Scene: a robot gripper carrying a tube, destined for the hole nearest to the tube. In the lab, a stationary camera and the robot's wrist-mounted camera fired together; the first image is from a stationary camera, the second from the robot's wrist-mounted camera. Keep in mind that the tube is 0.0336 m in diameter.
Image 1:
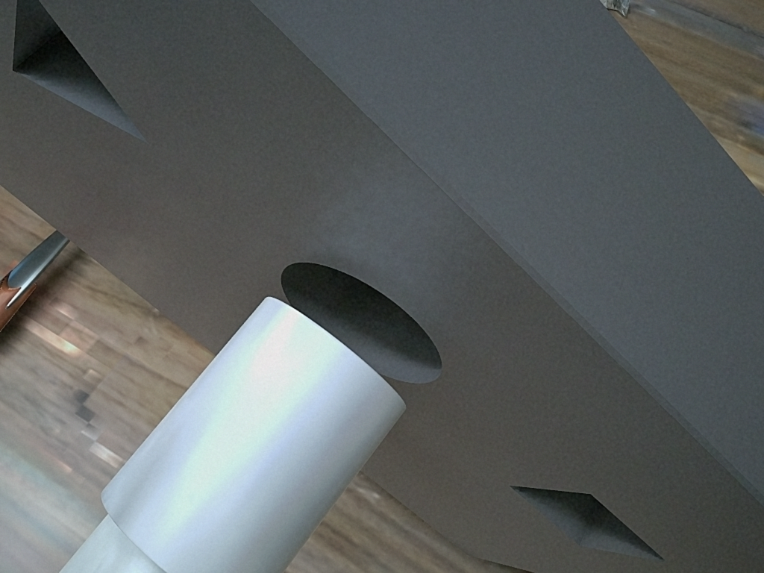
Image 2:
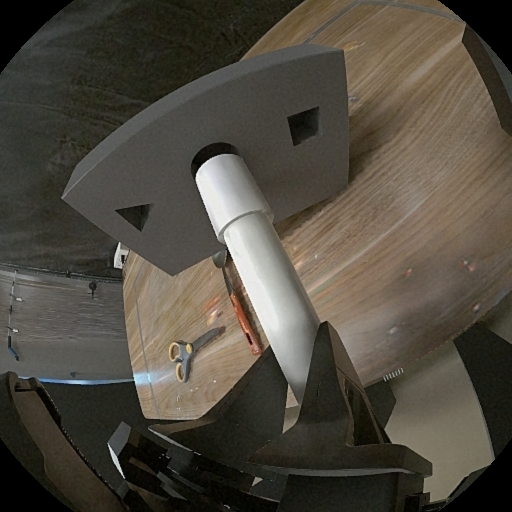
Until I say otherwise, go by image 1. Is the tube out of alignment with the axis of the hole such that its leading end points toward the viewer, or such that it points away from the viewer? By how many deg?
toward, 12 degrees
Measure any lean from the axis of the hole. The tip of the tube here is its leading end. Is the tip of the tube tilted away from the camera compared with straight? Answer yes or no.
no
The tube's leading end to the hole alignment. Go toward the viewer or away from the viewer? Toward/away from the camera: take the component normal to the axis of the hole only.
toward
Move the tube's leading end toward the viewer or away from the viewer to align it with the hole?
toward
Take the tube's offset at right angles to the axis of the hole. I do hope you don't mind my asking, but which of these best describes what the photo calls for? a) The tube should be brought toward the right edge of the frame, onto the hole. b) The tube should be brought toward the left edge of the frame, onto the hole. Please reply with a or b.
a
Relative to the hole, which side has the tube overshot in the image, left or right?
Left
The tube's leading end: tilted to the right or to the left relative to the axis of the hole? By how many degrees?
right, 4 degrees
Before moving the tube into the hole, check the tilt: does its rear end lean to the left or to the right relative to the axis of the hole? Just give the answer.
left
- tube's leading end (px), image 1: (335, 353)
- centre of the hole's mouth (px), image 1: (358, 326)
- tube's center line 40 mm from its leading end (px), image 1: (194, 530)
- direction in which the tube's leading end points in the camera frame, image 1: [0.61, -0.76, 0.23]
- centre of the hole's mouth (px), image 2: (217, 166)
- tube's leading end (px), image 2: (220, 173)
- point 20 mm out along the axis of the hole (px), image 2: (224, 182)
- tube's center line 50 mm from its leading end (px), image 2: (250, 237)
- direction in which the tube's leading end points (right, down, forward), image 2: [-0.40, -0.86, 0.30]
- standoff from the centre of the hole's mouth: 6.3 mm
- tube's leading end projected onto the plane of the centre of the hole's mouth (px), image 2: (218, 168)
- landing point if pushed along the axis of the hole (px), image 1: (353, 327)
